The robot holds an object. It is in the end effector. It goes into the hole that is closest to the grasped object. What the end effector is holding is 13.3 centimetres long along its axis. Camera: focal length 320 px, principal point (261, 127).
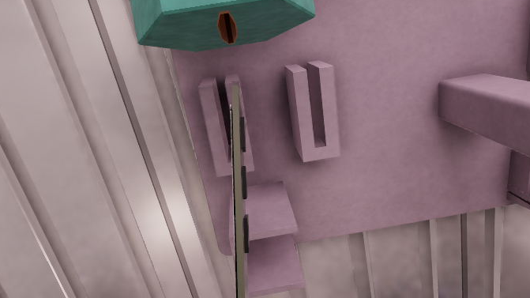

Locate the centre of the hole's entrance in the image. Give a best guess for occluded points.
(227, 31)

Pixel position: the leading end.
(238, 101)

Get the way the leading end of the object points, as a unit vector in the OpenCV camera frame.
[-0.04, -0.98, 0.18]

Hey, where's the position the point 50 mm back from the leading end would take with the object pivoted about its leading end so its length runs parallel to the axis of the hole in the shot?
(264, 257)

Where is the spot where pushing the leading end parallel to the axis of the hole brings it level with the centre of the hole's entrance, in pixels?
(227, 37)

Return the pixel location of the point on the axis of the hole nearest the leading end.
(239, 99)

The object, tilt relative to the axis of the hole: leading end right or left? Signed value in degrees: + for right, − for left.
8

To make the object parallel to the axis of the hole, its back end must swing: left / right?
right

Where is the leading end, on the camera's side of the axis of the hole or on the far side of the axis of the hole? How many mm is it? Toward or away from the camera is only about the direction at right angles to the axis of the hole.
far side, 6.9 mm

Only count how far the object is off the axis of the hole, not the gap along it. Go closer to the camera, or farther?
Closer.

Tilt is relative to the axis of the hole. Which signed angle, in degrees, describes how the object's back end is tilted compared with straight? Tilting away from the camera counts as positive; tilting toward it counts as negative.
-13°

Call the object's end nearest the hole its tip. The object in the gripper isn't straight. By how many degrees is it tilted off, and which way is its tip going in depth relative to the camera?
13°, tip away from the camera

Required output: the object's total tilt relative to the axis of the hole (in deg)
15°
